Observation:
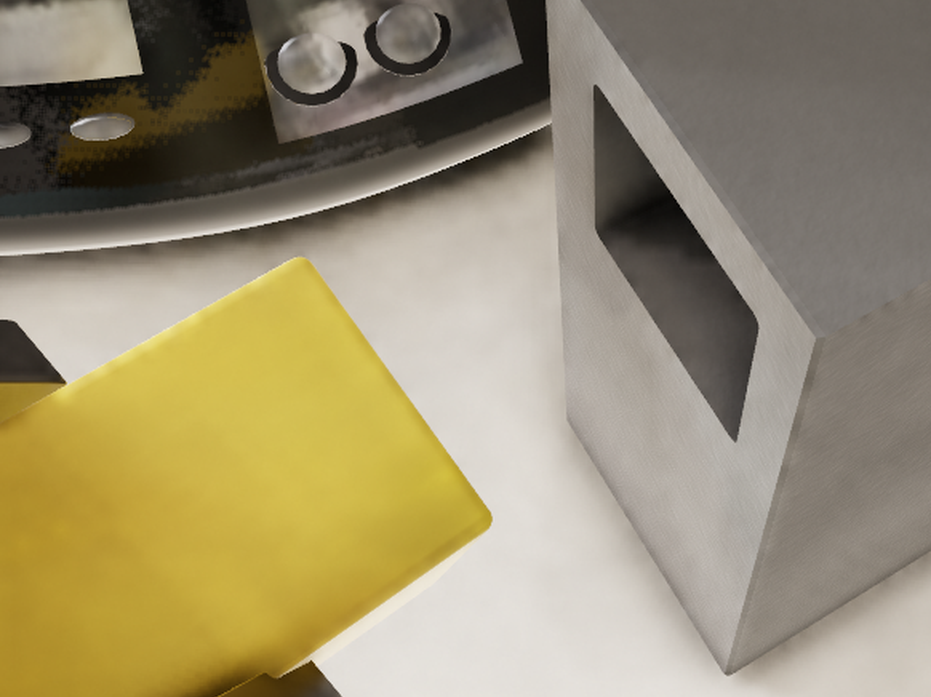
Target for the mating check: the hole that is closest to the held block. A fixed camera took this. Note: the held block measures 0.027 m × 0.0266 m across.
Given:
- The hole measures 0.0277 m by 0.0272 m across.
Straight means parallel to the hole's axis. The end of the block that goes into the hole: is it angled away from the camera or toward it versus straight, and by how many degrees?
Away from the camera, 10°
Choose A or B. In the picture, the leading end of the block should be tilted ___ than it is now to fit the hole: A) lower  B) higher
A
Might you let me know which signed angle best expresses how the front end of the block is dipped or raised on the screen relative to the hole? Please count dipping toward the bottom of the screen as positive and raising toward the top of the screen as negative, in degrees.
-5°
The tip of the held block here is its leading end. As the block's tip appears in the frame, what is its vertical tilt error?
Tip tilted up
